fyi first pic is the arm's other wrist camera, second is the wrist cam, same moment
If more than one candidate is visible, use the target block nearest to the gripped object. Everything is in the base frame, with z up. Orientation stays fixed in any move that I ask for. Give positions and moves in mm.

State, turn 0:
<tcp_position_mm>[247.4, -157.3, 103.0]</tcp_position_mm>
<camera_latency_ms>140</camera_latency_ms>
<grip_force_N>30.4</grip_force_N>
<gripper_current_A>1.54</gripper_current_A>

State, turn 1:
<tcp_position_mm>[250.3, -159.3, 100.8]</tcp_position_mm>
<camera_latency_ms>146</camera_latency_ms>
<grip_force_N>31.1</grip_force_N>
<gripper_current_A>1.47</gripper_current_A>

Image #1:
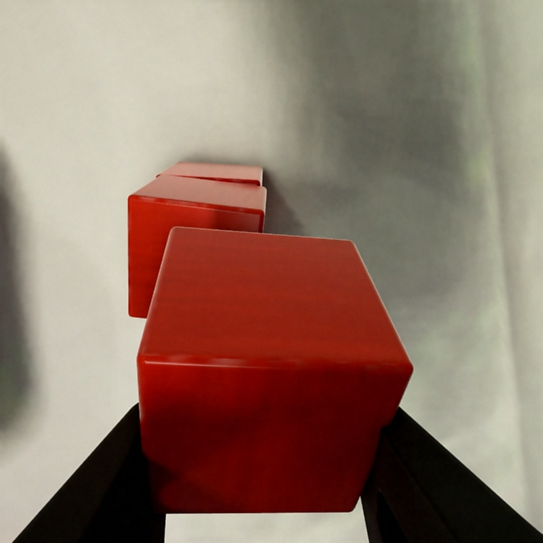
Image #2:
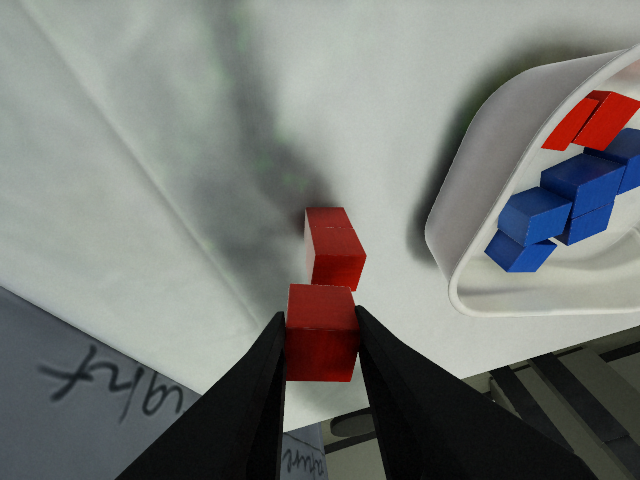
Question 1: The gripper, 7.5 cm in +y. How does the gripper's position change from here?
[0.0, 75.0, 0.0]
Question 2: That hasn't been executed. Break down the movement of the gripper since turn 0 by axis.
[2.9, -2.0, -2.2]
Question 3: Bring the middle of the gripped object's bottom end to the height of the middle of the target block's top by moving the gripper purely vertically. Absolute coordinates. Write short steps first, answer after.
Now at [250.3, -159.3, 100.8]
Move by [0.0, 0.0, -22.8]
x: 250.3 + 0.0 = 250.3
y: -159.3 + 0.0 = -159.3
z: 100.8 - 22.8 = 78.0
=> [250.3, -159.3, 78.0]
